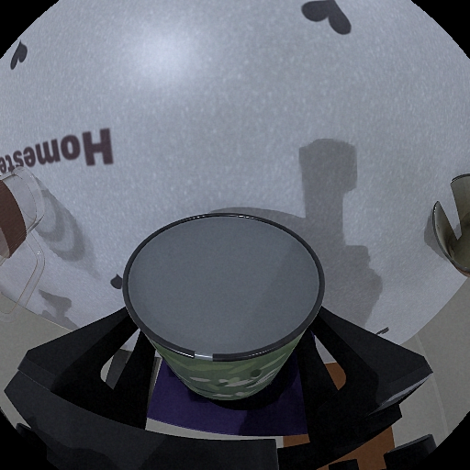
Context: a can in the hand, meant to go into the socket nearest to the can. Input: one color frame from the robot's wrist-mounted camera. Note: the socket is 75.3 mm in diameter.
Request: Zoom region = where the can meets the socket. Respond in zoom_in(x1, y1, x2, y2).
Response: zoom_in(70, 190, 350, 470)
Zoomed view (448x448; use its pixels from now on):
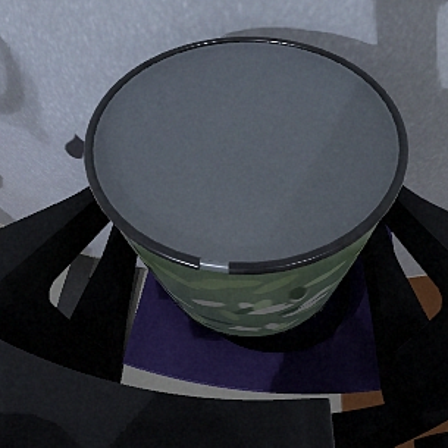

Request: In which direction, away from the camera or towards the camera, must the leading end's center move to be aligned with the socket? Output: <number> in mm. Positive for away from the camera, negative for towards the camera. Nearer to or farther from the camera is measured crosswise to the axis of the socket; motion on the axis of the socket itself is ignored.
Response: -4

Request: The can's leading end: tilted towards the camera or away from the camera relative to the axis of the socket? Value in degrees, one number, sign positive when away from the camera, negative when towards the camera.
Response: -0.7

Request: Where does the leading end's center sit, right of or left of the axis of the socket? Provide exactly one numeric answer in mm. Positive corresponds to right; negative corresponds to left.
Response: -11

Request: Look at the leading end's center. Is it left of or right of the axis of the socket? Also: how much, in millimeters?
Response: 11 mm left

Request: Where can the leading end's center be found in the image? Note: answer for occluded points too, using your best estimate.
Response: [250, 253]

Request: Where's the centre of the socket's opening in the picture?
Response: [277, 266]

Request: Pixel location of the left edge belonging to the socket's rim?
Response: [185, 260]

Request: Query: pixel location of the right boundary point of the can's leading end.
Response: [341, 252]

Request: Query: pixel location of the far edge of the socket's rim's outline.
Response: [277, 193]

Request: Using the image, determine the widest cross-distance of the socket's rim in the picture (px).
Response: 182

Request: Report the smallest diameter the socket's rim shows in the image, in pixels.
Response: 157

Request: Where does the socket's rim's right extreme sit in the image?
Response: [366, 263]

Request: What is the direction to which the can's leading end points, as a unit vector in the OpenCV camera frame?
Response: [-0.02, 0.82, 0.57]

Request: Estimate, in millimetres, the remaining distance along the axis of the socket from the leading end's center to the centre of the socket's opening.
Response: 4 mm

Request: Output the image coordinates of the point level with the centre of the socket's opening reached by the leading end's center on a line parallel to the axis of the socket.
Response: [250, 256]

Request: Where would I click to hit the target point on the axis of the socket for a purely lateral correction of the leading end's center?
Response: [277, 263]
